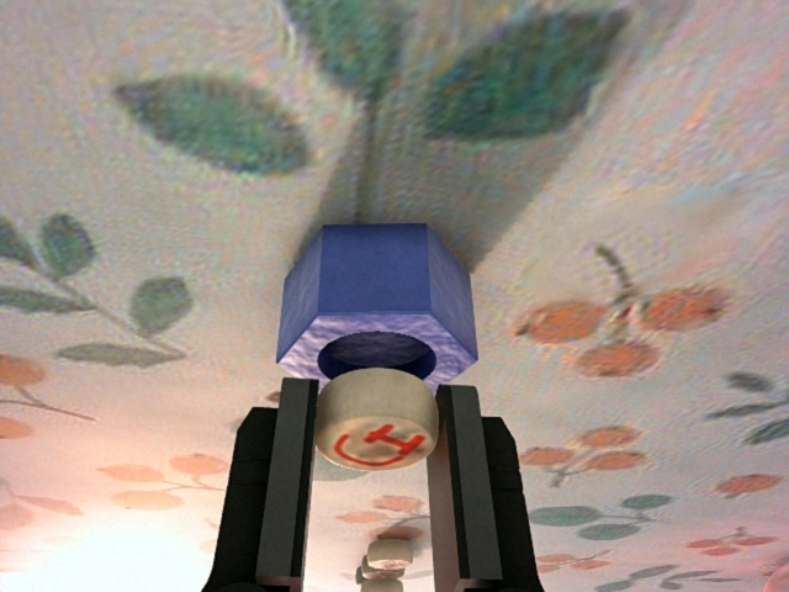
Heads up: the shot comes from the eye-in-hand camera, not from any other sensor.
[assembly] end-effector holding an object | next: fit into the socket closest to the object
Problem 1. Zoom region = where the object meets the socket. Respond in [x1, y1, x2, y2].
[260, 230, 530, 500]
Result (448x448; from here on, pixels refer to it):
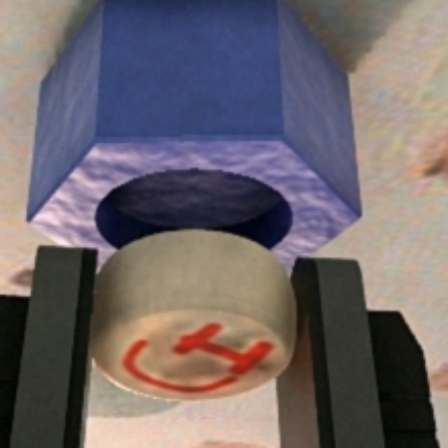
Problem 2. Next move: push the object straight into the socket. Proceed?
Not yet. Swing the object's rear end 6 degrees farther from the camera, pivoting on its leading end. Shift the object 4.5 mm farther from the camera. Then slide it straight in.
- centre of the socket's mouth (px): (194, 221)
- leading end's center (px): (192, 282)
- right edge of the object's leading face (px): (290, 281)
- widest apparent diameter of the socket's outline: 198 px
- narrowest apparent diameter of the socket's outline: 98 px
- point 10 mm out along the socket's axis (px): (193, 292)
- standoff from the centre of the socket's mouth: 10.8 mm
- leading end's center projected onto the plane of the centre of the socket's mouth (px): (192, 203)
